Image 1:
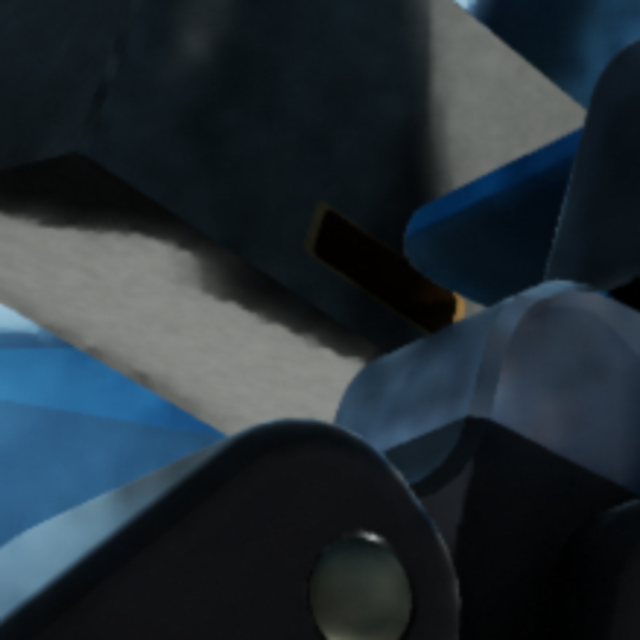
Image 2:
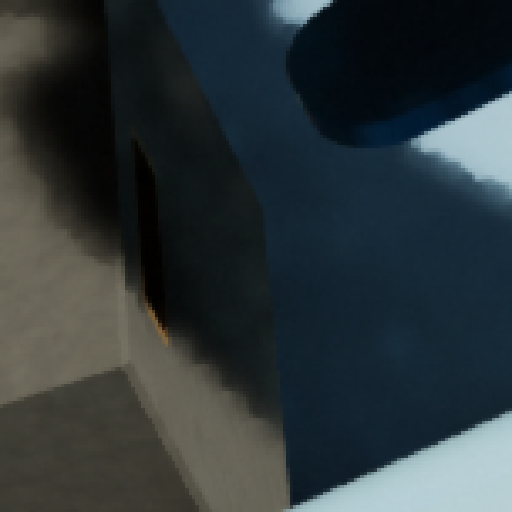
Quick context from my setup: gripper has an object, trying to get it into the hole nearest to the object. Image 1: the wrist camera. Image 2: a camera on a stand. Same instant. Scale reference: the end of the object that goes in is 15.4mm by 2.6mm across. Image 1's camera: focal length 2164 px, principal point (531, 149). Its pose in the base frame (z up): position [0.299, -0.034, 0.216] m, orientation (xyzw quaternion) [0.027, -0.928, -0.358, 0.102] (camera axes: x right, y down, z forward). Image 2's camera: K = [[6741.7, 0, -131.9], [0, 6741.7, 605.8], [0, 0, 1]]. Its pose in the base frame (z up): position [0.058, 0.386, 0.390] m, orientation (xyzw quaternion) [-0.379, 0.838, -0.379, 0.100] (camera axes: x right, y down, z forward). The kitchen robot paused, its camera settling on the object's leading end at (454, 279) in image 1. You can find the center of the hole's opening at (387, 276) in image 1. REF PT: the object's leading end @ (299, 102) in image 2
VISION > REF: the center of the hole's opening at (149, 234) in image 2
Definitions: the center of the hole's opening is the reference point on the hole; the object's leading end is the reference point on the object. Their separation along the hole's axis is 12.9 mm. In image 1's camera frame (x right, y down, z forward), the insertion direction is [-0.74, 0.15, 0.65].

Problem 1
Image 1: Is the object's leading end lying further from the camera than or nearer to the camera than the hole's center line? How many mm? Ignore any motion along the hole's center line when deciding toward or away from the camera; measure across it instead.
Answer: nearer, 5 mm

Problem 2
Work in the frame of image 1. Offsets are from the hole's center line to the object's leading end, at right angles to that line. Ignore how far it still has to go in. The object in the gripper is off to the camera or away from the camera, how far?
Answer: To the camera, 5 mm.

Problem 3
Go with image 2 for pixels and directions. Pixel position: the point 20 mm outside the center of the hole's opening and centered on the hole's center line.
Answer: (420, 145)

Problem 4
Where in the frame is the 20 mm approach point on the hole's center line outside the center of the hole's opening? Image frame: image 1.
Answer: (561, 249)

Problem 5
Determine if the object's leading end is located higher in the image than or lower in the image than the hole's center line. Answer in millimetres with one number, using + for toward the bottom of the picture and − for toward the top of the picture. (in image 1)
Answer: 1

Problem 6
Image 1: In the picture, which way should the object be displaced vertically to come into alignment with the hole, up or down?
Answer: Up

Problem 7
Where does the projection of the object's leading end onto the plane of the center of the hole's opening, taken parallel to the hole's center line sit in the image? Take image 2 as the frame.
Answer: (126, 160)

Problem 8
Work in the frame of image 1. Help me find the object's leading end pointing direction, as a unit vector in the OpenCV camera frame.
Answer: [-0.57, 0.31, 0.76]

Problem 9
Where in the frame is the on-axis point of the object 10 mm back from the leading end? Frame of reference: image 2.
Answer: (431, 40)

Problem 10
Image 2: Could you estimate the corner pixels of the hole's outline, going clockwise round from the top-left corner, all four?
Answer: (132, 132), (155, 176), (167, 339), (143, 295)

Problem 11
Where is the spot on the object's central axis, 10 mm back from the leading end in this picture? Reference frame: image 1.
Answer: (525, 245)

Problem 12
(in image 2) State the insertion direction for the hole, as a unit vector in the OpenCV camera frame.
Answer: [-0.92, 0.29, 0.26]

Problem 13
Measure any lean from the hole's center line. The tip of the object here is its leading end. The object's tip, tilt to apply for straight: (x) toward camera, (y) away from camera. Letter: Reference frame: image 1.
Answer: x

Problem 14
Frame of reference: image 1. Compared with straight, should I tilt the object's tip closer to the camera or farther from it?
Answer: Closer to the camera.

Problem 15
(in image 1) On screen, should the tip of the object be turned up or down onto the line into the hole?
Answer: up

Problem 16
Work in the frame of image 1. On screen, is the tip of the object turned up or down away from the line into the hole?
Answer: down

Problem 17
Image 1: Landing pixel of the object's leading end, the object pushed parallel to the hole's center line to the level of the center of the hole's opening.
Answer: (345, 296)
